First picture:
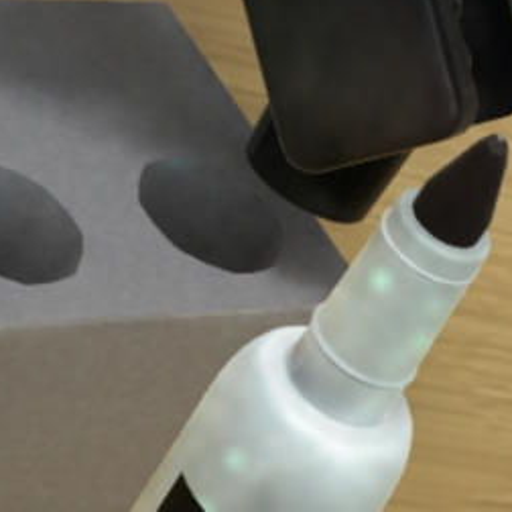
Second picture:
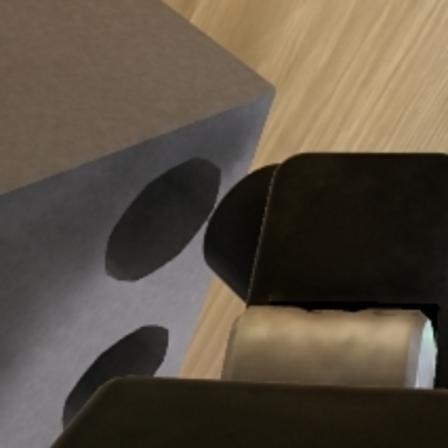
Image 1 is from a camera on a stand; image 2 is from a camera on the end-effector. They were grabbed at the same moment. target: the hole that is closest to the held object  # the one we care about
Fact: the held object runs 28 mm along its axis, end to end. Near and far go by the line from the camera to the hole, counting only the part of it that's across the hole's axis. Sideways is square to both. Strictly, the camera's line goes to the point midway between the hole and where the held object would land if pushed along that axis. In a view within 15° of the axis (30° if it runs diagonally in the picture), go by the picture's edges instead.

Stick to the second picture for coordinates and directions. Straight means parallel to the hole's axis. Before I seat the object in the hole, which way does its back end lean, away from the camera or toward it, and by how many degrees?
Toward the camera, by 10 degrees.
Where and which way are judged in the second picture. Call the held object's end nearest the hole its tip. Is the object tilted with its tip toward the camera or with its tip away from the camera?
It's tilted 10° with its tip away from the camera.
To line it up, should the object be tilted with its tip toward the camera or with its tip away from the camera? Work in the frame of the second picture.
Tilt it 10° with its tip toward the camera.
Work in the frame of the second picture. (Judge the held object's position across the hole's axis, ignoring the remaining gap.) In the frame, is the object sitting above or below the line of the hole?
Above
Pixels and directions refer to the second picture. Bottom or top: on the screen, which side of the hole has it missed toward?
top
